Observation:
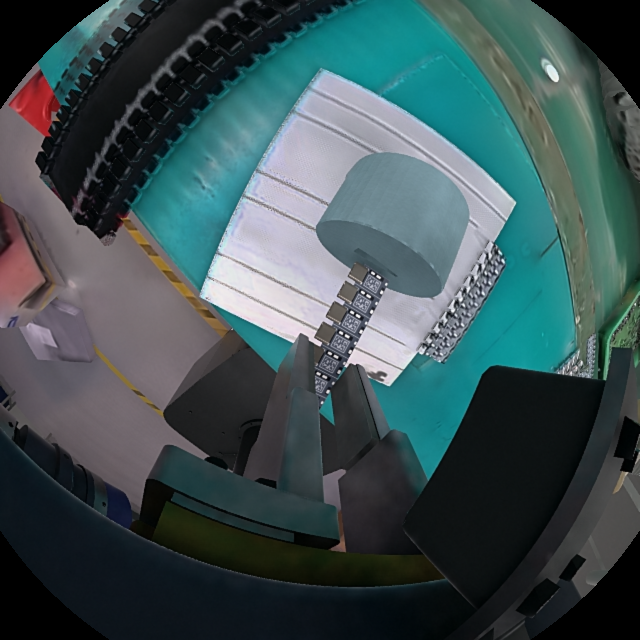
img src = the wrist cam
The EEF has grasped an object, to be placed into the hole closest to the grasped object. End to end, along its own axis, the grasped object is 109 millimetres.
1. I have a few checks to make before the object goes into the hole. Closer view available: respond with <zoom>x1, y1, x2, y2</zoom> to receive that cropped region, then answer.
<zoom>250, 190, 440, 380</zoom>
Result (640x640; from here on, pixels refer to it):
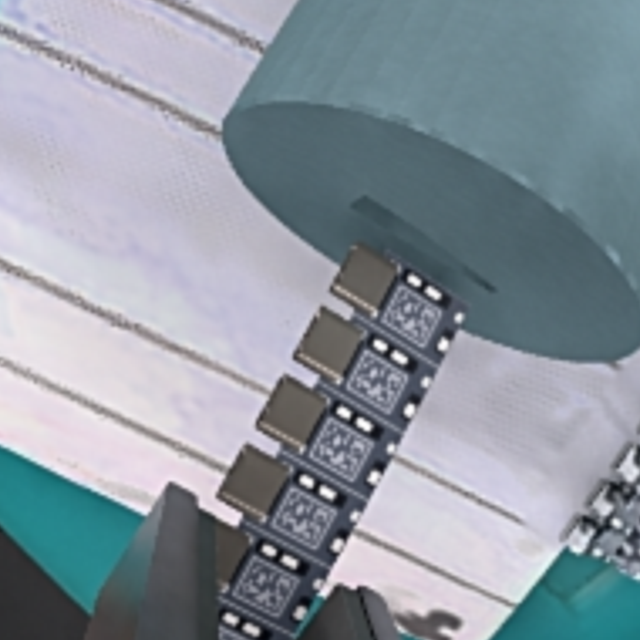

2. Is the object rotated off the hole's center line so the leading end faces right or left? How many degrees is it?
0.3° left

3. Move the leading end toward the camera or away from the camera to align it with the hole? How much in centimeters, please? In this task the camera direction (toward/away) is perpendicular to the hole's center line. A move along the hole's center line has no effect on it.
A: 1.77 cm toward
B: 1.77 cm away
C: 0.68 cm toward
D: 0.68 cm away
C

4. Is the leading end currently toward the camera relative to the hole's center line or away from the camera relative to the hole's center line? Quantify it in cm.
0.68 cm away

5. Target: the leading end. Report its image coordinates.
(416, 270)

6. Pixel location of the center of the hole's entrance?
(427, 246)

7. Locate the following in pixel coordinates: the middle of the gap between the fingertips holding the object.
(243, 596)

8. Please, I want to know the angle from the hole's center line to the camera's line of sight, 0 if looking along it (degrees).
70.4

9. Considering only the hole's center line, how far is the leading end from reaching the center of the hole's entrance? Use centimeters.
0.16 cm

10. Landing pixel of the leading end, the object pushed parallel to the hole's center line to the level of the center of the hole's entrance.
(421, 260)
